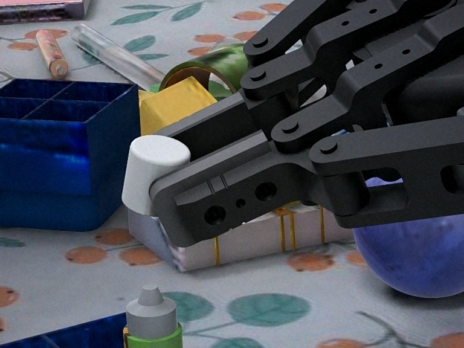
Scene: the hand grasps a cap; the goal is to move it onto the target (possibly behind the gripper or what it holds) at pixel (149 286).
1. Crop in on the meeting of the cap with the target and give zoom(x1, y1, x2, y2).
zoom(50, 100, 270, 320)
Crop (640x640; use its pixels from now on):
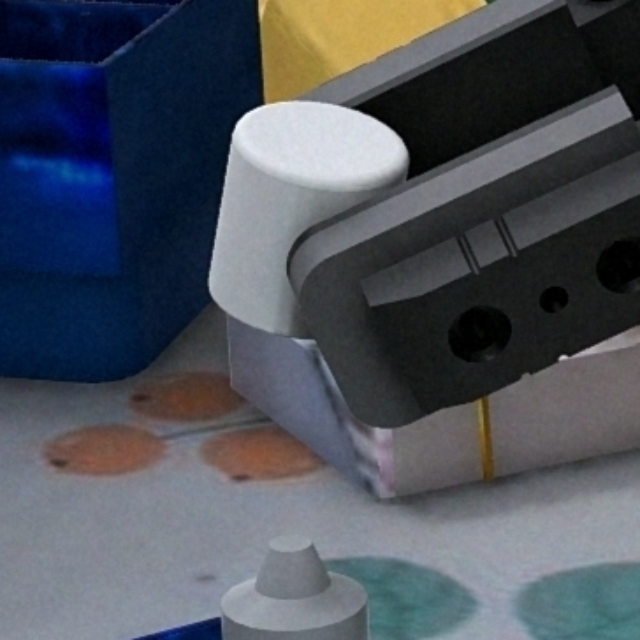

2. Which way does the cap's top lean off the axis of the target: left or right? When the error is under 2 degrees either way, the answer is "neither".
right

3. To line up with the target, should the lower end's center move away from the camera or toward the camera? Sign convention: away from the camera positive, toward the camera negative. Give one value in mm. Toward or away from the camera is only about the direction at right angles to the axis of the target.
-2.5

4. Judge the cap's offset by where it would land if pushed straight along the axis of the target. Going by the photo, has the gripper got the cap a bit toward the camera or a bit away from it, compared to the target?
A bit away from the camera, 2.5 mm.

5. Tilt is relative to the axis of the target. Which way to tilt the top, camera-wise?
Away from the camera.
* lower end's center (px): (294, 297)
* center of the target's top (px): (290, 543)
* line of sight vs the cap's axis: 62 degrees
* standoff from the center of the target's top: 26.0 mm
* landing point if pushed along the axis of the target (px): (309, 531)
